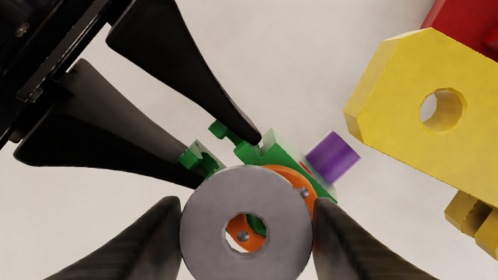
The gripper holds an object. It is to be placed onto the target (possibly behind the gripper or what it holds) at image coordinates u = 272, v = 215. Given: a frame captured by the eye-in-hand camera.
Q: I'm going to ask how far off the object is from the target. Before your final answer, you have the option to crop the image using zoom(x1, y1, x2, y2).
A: zoom(140, 50, 370, 280)
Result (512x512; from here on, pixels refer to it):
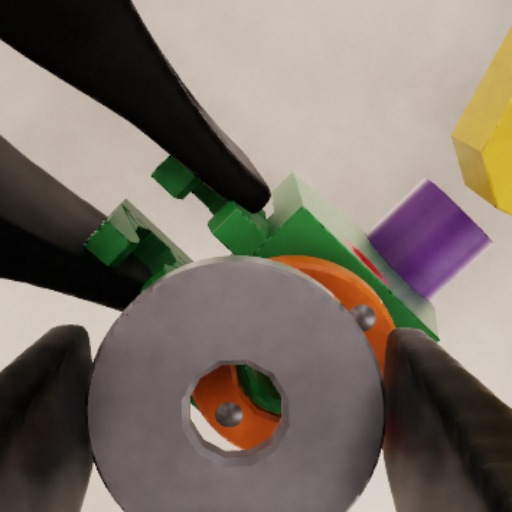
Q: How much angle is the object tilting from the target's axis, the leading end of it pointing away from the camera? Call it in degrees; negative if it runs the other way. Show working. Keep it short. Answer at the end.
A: If it were straight, the object would be seen about 28° from end-on
It's seen about 17° from end-on
Its tail end leans 28 - 17 = 11° towards the camera, so its leading end points away from the camera
Answer: 11
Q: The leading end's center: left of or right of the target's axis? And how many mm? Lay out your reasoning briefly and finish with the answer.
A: Leading end at [236, 393], target at [294, 369]
Gap along the axis ≈ 9.7 mm
Pushed straight on, it lands at [237, 367]
Its miss has a component of 56.9 px left
Scale that way ≈ 5.46 px/mm
Offset = 56.9 / 5.46 = 10.4 mm
Answer: left, 10.4 mm
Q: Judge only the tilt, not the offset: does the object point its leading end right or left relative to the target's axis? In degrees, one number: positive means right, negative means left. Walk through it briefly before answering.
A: Leading end at [236, 393]
10 mm back along its center line: [235, 412]
If it were straight, that would be at [234, 423]
The difference has a component of 1.0 px right
At about 6.42 px/mm, that's 1.0 / 6.42 = 0.2 mm
Its tail end leans asin(0.2 / 10) = 1° that way, so its leading end points left
Answer: -1
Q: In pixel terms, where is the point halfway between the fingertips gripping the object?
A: [235, 373]
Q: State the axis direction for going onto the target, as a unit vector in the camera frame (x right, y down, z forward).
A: [0.02, -0.21, 0.98]
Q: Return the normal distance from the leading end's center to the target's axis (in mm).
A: 10.4 mm
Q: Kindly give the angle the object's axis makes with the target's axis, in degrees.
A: 11°
